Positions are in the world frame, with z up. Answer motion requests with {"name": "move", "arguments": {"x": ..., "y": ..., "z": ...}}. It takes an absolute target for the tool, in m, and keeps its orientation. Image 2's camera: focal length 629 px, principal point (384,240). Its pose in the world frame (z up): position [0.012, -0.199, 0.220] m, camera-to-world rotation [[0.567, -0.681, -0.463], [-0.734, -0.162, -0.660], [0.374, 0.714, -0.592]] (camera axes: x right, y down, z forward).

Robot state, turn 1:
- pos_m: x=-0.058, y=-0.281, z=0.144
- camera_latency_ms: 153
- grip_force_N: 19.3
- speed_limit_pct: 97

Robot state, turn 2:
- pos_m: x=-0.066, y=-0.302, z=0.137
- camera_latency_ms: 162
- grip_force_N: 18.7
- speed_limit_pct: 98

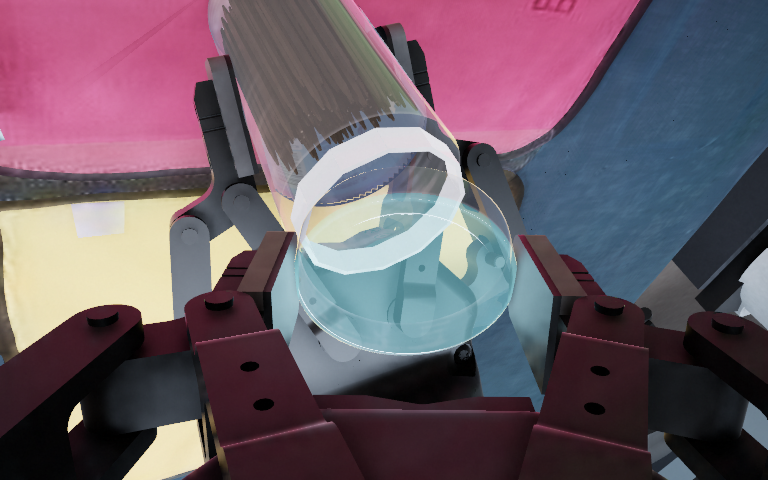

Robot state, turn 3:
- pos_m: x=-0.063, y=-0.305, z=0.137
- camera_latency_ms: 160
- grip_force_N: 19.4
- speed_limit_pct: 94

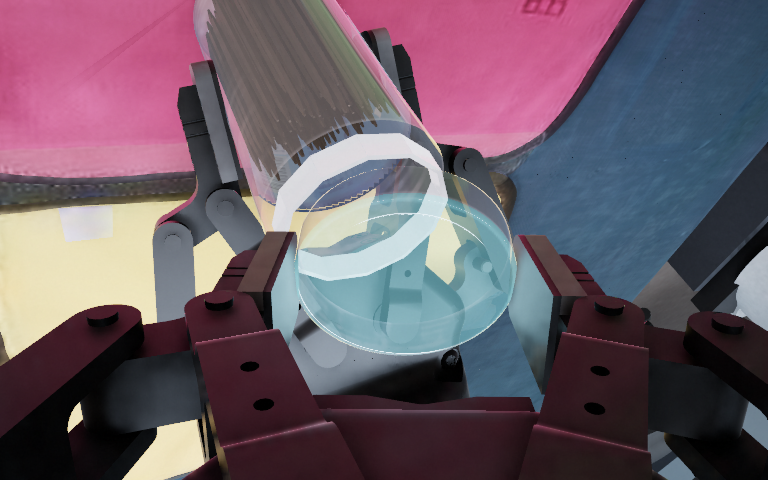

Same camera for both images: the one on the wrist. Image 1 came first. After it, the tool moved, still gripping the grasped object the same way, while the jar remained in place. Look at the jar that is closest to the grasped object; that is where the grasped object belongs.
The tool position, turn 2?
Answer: x=-0.066, y=-0.302, z=0.137

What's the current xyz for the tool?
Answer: x=-0.063, y=-0.305, z=0.137
